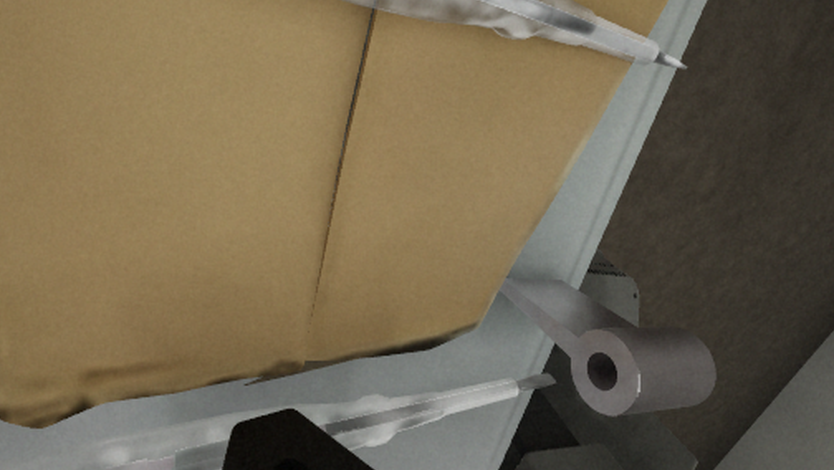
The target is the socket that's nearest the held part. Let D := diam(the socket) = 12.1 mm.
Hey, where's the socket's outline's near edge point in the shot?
x=616, y=370

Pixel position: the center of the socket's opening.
x=601, y=371

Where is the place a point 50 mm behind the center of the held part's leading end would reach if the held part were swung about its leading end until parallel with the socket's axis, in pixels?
x=413, y=389

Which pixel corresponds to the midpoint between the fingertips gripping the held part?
x=268, y=434

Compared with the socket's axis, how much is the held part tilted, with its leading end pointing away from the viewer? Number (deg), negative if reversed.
+2

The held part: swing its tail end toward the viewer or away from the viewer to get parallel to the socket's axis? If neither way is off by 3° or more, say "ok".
ok

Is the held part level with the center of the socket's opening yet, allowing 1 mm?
No

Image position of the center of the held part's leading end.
x=551, y=378

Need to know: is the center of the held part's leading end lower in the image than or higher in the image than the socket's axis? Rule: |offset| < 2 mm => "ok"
ok

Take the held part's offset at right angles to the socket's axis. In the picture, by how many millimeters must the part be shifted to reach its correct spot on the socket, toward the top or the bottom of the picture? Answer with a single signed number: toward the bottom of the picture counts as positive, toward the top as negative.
-0.8 mm

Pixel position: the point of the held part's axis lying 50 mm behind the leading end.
x=418, y=409

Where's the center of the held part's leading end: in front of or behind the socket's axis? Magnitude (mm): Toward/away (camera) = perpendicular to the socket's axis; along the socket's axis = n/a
Behind, 8.8 mm

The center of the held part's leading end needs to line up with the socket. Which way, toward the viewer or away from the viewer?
Toward

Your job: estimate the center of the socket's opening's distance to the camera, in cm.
15.8 cm

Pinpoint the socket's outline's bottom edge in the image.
x=605, y=391

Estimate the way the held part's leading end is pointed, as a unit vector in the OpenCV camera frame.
[0.90, -0.04, 0.44]

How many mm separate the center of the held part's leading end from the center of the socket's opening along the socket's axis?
13.0 mm

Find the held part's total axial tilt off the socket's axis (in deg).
7°
